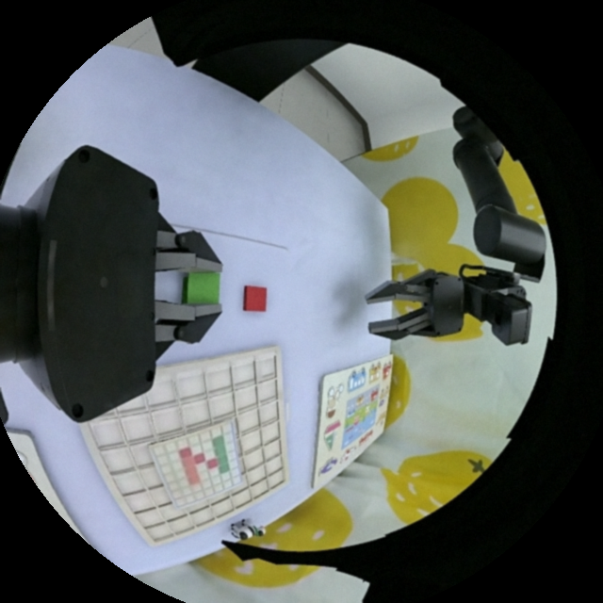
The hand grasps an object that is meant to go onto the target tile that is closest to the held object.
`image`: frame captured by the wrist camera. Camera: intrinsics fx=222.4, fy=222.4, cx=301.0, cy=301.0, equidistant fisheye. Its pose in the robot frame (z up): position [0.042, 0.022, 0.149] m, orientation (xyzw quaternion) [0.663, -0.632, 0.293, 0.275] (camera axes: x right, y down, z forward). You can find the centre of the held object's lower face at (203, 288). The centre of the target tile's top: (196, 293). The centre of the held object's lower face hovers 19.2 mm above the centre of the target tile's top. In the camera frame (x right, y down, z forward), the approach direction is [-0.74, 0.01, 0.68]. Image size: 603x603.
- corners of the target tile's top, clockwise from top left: (184, 276), (210, 280), (208, 309), (181, 307)
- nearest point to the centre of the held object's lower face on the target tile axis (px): (204, 292)

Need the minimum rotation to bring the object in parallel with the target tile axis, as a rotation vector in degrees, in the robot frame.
[15, 3, 0]

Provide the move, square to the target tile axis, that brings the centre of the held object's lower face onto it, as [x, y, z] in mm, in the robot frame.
[-3.0, -1.3, 0.0]
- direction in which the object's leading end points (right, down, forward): [-0.54, -0.03, 0.84]

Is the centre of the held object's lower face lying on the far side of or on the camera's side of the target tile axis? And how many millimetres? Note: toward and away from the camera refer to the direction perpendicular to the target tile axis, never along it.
1 mm to the camera's side

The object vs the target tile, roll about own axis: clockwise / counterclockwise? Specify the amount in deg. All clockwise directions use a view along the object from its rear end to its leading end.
3 degrees counterclockwise

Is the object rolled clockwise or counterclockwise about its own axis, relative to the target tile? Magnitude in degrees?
3 degrees counterclockwise

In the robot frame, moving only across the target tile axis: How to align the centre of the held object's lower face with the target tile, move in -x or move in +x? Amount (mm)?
3 mm -x
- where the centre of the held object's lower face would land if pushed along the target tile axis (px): (195, 289)

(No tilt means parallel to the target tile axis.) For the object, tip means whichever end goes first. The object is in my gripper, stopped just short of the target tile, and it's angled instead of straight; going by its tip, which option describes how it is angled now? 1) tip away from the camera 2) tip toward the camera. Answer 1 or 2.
1
